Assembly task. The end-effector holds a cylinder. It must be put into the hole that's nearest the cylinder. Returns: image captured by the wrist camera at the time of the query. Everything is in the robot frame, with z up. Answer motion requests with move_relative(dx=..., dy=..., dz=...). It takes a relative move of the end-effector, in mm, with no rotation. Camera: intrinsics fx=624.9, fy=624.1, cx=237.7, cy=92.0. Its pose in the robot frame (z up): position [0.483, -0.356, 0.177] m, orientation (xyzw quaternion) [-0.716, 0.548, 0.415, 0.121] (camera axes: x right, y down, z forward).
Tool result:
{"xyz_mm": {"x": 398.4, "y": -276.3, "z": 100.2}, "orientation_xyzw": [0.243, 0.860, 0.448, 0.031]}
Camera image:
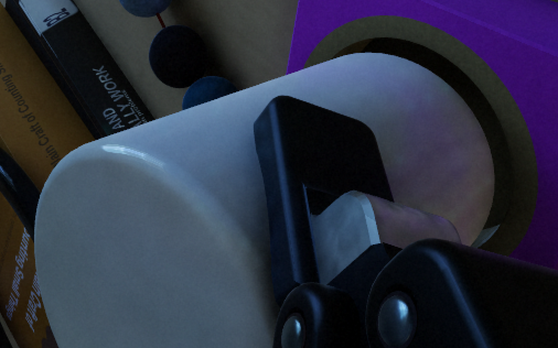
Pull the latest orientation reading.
[0.243, 0.860, 0.448, 0.031]
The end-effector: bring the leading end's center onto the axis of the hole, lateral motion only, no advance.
move_relative(dx=0.0, dy=0.2, dz=0.0)
